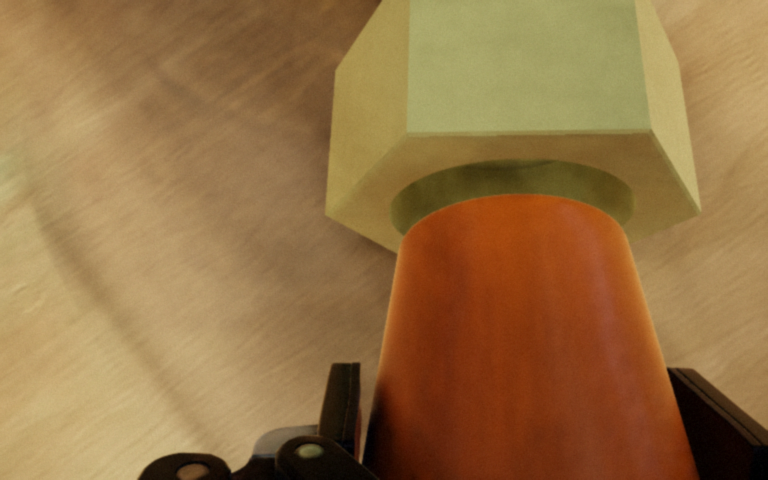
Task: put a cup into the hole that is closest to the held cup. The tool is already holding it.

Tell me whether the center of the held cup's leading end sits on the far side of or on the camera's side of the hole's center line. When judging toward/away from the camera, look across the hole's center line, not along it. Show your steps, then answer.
Leading end at (509, 240), hole at (508, 216)
Gap along the axis ≈ 13.7 mm
Pushed straight in, it lands at (507, 192)
Its miss has a component of 23.3 px towards the camera
Scale that way ≈ 1.49 px/mm
Offset = 23.3 / 1.49 = 15.6 mm
Final answer: Camera's side
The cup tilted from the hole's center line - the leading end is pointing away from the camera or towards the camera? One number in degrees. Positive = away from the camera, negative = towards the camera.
4
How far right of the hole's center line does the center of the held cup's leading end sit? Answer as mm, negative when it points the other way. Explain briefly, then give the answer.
Leading end at (509, 240), hole at (508, 216)
Gap along the axis ≈ 13.7 mm
Pushed straight in, it lands at (507, 192)
Its miss has a component of 0.3 px left
Scale that way ≈ 3.68 px/mm
Offset = 0.3 / 3.68 = 0.1 mm
Final answer: -0.1
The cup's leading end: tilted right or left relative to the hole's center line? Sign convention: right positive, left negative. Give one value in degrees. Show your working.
Leading end at (509, 240)
50 mm back along its center line: (519, 441)
If it were straight, that would be at (516, 442)
The difference has a component of 3.2 px right
At about 4.47 px/mm, that's 3.2 / 4.47 = 0.7 mm
Its tail end leans asin(0.7 / 50) = 1° that way, so its leading end points left
Final answer: -1
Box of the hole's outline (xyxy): [388, 158, 636, 257]
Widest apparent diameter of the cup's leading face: 215 px
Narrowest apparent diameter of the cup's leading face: 90 px
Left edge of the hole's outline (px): (390, 221)
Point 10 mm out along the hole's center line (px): (509, 248)
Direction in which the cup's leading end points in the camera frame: [0.03, -0.90, 0.43]
